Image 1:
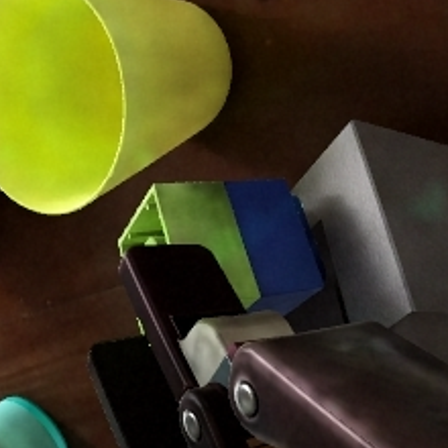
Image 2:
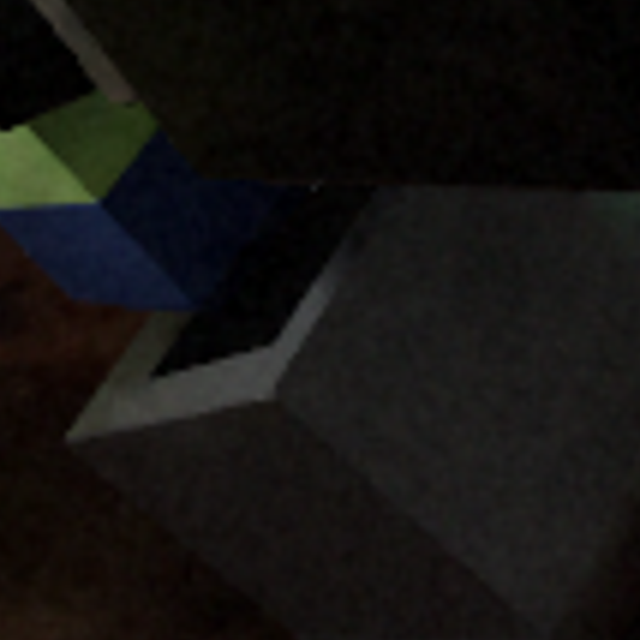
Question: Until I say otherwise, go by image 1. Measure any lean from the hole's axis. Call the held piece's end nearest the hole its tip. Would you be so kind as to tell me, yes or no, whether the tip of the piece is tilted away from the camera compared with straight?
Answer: Yes
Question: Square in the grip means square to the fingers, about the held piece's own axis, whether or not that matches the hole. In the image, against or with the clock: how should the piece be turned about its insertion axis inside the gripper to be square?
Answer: against the clock
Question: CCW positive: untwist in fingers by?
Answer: +19°
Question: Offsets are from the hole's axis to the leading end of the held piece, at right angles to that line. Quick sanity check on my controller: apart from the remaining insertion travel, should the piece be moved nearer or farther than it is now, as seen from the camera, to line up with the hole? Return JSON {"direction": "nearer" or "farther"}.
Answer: {"direction": "nearer"}
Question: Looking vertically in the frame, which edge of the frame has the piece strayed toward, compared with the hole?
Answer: The top edge
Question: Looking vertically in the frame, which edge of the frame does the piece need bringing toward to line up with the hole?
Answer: The bottom edge
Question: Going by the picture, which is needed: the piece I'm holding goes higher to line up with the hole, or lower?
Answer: lower
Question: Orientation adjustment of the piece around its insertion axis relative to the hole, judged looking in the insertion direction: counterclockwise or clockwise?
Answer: counterclockwise
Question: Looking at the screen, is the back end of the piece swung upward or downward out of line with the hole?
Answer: downward
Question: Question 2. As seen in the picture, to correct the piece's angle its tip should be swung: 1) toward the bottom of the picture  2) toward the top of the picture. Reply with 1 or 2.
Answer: 1
